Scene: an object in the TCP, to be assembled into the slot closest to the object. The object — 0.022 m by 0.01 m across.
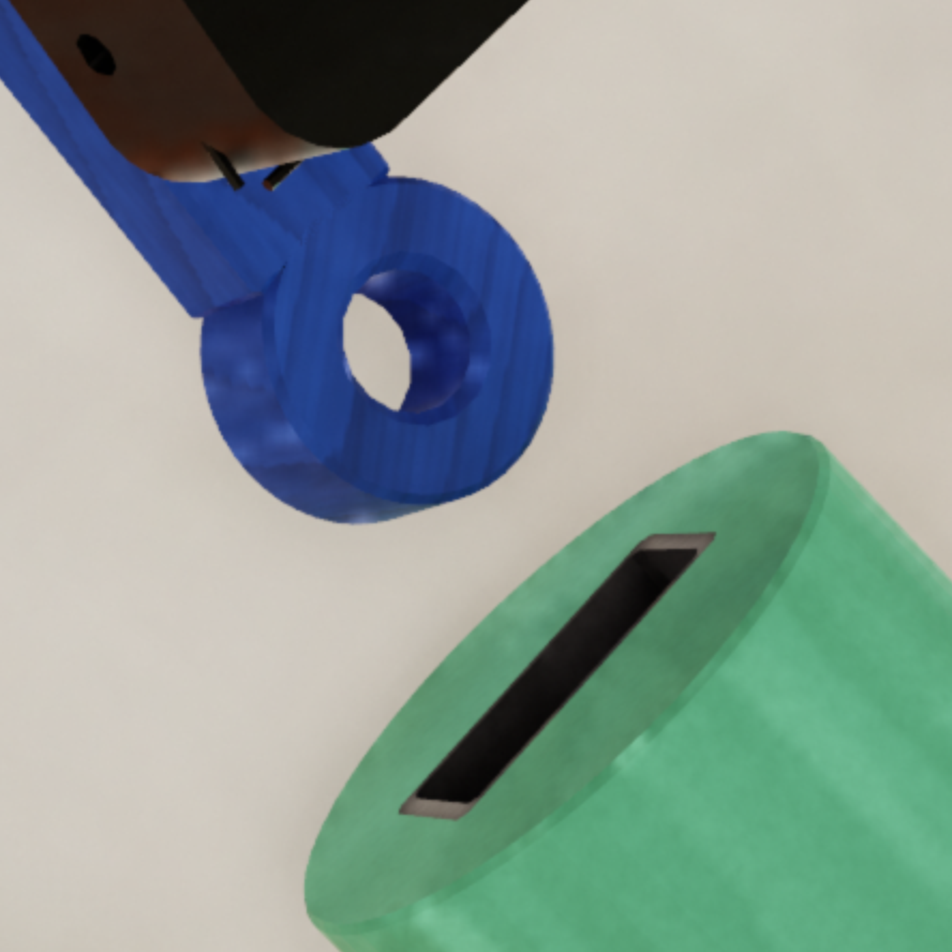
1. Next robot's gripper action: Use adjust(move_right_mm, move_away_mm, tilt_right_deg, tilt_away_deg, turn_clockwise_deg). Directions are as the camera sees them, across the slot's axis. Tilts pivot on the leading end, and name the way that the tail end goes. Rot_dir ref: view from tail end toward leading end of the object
adjust(-5.3, -12.7, -5, -1, 12)

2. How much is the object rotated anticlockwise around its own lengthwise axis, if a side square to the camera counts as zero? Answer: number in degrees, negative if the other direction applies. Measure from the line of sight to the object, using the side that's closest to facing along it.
29
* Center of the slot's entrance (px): (555, 674)
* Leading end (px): (477, 477)
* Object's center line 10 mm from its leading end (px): (386, 362)
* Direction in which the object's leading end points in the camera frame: [0.63, 0.76, 0.16]
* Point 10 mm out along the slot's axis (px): (451, 566)
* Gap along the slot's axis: 9.9 mm
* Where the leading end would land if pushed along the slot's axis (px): (577, 581)
